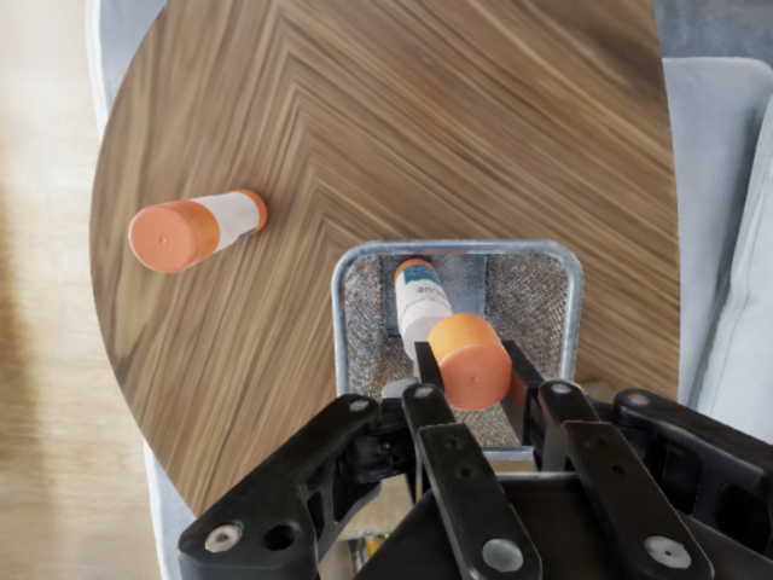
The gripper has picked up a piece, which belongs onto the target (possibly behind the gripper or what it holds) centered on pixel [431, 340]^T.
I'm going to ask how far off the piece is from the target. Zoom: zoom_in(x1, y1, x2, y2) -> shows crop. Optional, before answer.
zoom_in(370, 240, 540, 410)
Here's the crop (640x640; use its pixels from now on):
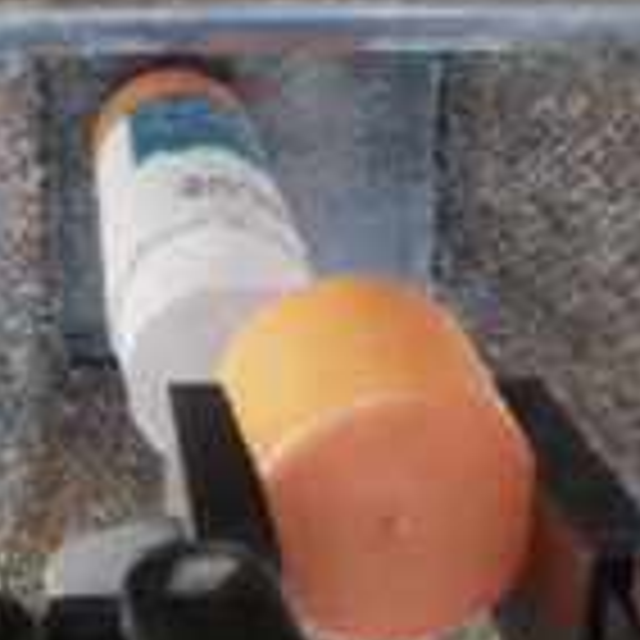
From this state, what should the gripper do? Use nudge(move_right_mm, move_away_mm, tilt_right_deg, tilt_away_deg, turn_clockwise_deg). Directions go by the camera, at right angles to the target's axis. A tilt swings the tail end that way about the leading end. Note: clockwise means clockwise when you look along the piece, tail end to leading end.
nudge(-11.2, 1.0, 0, -4, 0)
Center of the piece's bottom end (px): (345, 396)
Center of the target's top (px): (230, 379)
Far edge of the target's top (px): (262, 470)
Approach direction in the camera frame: [0.00, -0.29, 0.96]
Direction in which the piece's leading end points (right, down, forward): [-0.03, -0.35, 0.94]
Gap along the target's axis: 0.015 m
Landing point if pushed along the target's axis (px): (322, 341)
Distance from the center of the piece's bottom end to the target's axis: 0.011 m
